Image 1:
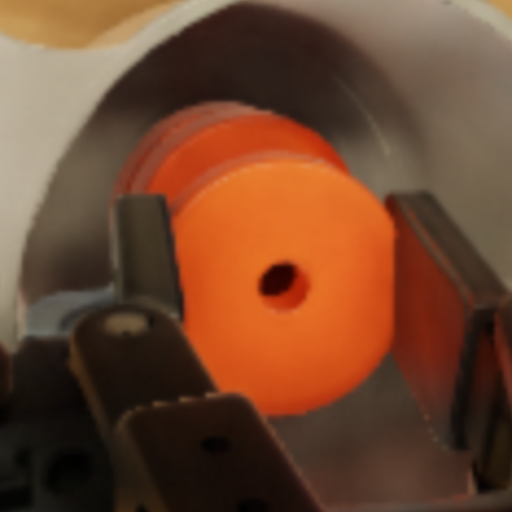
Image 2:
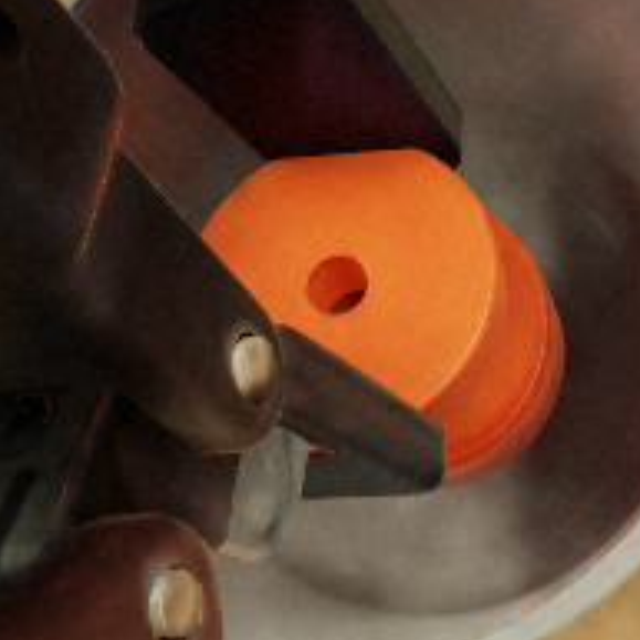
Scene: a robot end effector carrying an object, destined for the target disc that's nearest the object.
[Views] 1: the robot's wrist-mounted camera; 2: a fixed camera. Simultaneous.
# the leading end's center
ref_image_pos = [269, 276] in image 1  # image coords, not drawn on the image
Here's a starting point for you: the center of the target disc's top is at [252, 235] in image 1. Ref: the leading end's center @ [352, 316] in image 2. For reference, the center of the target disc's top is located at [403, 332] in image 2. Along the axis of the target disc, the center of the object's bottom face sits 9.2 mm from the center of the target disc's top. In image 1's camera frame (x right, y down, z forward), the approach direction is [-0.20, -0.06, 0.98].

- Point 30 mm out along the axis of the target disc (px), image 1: [320, 286]
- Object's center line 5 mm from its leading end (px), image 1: [275, 283]
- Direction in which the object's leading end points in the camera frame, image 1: [-0.05, -0.01, 1.00]
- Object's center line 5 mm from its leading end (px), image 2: [342, 300]
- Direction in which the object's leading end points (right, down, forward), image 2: [0.28, 0.25, 0.93]
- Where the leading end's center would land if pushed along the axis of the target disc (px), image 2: [373, 333]
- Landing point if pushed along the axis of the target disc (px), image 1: [251, 261]
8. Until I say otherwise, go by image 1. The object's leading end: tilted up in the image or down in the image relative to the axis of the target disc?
Down
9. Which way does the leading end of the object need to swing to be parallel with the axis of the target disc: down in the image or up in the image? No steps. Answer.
Up
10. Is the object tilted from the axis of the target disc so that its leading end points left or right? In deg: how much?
Right, 8 degrees
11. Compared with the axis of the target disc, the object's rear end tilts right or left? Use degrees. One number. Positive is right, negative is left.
-8
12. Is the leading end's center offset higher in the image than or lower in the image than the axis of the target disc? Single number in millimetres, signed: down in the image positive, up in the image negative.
4.1
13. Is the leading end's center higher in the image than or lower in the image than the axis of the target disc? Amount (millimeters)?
Lower, 4.1 mm
